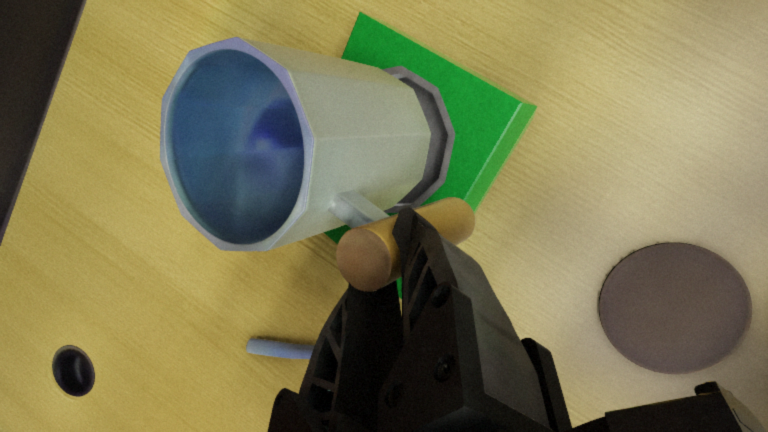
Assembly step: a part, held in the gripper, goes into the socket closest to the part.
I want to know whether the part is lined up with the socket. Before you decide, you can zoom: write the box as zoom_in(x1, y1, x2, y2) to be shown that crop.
zoom_in(190, 0, 620, 430)
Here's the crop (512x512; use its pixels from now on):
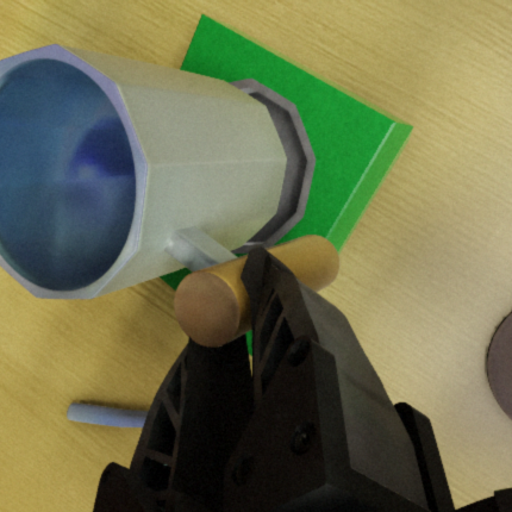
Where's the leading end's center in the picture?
(210, 168)
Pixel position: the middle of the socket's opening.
(234, 169)
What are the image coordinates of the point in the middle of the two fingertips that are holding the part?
(242, 269)
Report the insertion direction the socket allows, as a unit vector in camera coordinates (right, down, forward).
[0.54, -0.13, 0.83]
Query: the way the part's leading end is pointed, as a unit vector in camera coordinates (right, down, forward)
[0.49, -0.17, 0.86]
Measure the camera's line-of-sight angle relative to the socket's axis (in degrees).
33 deg
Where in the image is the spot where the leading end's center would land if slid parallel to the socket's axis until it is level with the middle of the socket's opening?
(252, 168)
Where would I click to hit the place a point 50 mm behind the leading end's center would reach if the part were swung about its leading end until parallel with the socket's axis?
(139, 168)
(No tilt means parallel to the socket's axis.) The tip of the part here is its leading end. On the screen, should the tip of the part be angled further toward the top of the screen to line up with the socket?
No
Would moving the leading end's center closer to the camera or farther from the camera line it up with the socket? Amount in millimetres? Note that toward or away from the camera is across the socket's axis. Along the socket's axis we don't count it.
Farther, 11.1 mm
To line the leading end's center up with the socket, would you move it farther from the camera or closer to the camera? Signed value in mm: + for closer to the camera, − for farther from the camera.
-11.1
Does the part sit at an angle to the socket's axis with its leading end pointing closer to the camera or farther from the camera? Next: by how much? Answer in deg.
Farther, 4 deg
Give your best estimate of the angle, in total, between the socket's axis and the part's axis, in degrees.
4 deg
